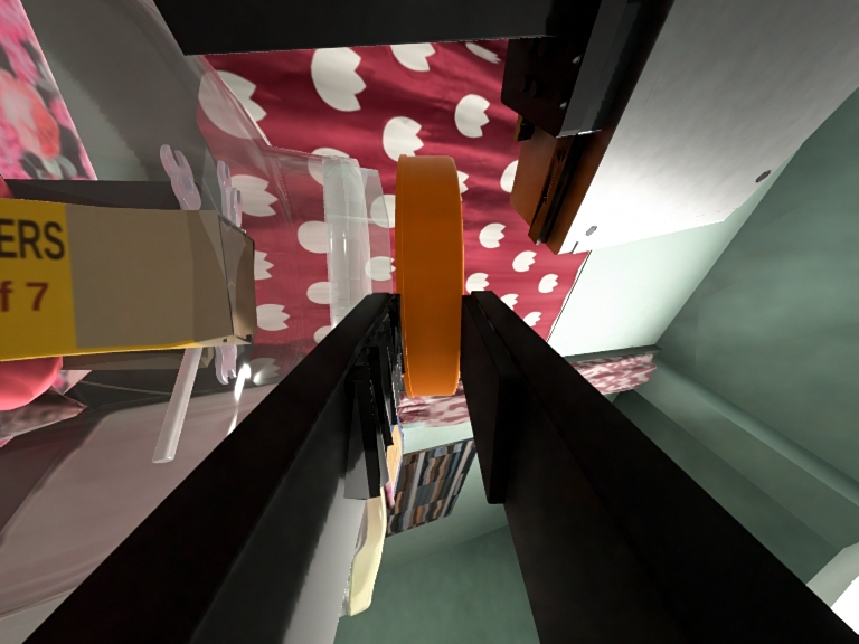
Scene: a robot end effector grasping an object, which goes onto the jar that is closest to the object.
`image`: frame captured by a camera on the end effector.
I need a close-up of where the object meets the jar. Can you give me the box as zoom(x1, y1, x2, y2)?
zoom(240, 80, 630, 470)
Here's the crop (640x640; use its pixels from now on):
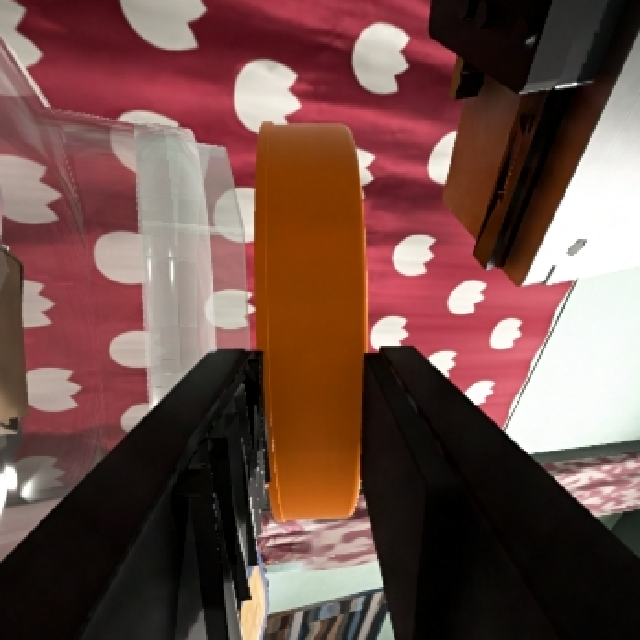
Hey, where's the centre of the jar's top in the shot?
[213, 339]
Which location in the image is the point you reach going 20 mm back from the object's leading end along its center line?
[340, 334]
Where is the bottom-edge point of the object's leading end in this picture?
[282, 506]
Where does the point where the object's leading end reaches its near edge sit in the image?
[255, 336]
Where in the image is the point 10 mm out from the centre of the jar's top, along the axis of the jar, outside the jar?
[246, 339]
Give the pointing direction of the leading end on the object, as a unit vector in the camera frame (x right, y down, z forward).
[-1.00, 0.02, -0.01]
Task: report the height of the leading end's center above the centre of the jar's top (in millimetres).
20 mm
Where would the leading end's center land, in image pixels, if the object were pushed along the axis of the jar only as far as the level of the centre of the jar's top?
[214, 335]
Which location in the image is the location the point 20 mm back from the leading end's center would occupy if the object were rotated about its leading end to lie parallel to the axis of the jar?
[334, 335]
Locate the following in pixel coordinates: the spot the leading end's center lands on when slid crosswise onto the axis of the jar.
[275, 339]
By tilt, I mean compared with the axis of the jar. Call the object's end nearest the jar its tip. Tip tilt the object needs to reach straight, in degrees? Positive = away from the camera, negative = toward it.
-20°
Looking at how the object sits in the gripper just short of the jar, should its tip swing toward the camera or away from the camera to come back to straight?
Its tip should swing 20° toward the camera.
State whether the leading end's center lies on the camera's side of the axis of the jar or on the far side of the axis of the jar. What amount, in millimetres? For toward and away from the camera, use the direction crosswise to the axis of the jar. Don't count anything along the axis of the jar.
Hard to tell from this view: somewhere between 6 mm to the camera's side and 11 mm to the far side. A closer look or another angle would help.
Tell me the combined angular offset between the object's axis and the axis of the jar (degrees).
20 degrees
